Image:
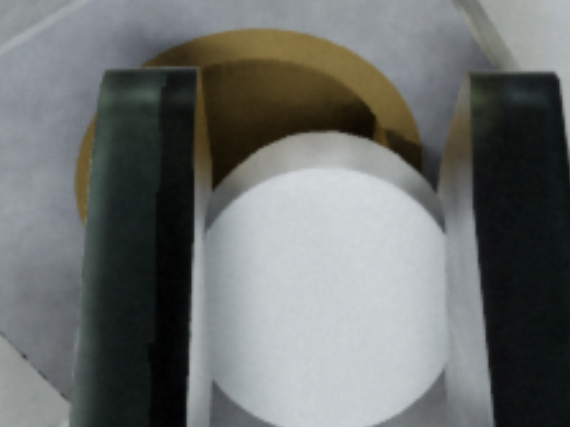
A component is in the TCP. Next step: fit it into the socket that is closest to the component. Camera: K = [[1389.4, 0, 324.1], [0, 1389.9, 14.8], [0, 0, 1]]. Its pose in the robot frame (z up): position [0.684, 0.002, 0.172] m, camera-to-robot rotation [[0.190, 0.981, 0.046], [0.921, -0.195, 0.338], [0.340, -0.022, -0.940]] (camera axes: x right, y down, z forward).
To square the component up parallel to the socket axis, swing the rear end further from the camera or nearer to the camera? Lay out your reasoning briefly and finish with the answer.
If it were straight, the component would be seen about 38° from end-on
It's seen about 17° from end-on
Its rear end leans 38 - 17 = 21° nearer to the camera, so its leading end points further from the camera
Final answer: further
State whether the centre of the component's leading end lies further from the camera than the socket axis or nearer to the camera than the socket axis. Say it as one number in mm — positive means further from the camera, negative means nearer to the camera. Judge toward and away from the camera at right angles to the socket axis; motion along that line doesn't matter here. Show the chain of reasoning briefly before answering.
Leading end at (324, 249), socket at (251, 181)
Gap along the axis ≈ 5.5 mm
Pushed straight in, it lands at (315, 211)
Its miss has a component of 41.5 px further from the camera
Scale that way ≈ 9.32 px/mm
Offset = 41.5 / 9.32 = 4.5 mm
Final answer: 4.5
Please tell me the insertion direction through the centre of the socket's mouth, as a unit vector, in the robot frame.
[-0.44, 0.27, -0.86]
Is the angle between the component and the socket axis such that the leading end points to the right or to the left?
right
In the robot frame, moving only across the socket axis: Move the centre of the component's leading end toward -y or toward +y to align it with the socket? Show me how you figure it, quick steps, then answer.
Move to the right ≈ -5.1 mm, along [0.01, 0.96, 0.29]
Move further from the camera ≈ -4.5 mm, along [0.90, 0.12, -0.43]
y: -5.1 × 0.96 + -4.5 × 0.12 = -5.4 mm
Final answer: -y
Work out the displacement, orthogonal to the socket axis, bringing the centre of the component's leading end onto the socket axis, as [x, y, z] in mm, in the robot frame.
[-4.1, -5.4, 0.4]
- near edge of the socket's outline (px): (228, 61)
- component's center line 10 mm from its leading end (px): (324, 288)
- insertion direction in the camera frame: [-0.13, -0.47, 0.87]
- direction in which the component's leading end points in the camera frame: [-0.01, -0.13, 0.99]
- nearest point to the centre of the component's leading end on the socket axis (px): (257, 219)
